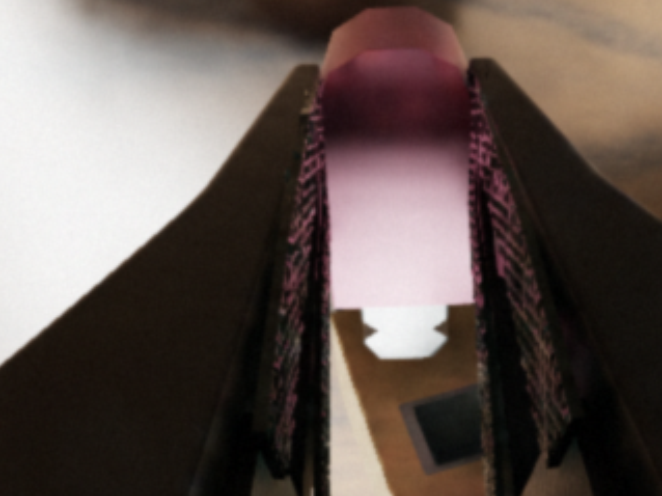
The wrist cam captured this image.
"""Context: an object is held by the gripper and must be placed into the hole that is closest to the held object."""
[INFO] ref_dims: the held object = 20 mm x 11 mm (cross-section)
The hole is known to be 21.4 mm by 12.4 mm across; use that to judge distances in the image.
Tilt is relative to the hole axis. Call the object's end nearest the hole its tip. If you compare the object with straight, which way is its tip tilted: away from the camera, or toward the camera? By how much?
Toward the camera, 2 degrees
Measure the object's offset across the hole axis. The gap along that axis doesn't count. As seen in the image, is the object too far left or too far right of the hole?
Too far left
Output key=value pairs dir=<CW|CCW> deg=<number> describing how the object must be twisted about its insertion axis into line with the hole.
dir=CCW deg=16
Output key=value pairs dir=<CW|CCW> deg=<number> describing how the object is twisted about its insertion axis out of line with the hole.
dir=CW deg=16
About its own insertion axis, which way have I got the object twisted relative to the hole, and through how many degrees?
Clockwise, through 16 degrees.
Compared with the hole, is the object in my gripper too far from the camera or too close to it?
It's too far from the camera.
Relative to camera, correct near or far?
Near
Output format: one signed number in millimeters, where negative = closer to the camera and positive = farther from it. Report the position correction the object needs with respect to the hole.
-7.4
